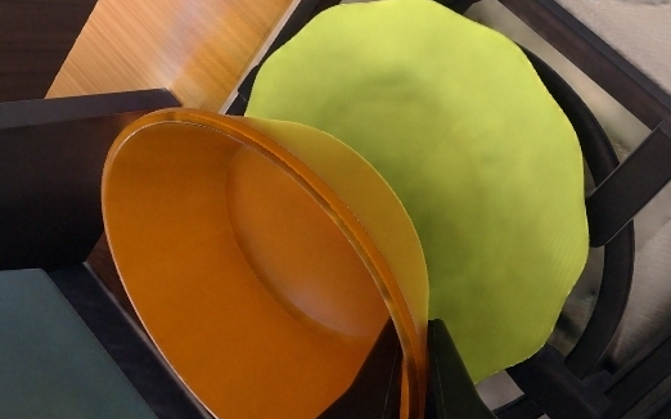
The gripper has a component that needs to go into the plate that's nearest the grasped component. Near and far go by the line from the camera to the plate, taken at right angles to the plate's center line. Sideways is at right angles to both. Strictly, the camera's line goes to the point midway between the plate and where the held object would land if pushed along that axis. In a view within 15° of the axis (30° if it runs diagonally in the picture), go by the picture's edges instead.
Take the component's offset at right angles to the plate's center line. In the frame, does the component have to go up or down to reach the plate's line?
It has to go up in the frame.
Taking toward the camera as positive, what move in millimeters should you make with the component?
-4.0 mm
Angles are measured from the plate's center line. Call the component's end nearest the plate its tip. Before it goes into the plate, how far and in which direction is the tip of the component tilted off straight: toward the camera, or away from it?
17.9° toward the camera
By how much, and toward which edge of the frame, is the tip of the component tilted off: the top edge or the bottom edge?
14.8° toward the top edge
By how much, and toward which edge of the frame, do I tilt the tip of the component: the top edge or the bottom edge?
14.8° toward the bottom edge
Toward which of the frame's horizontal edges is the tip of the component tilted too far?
Toward the top edge
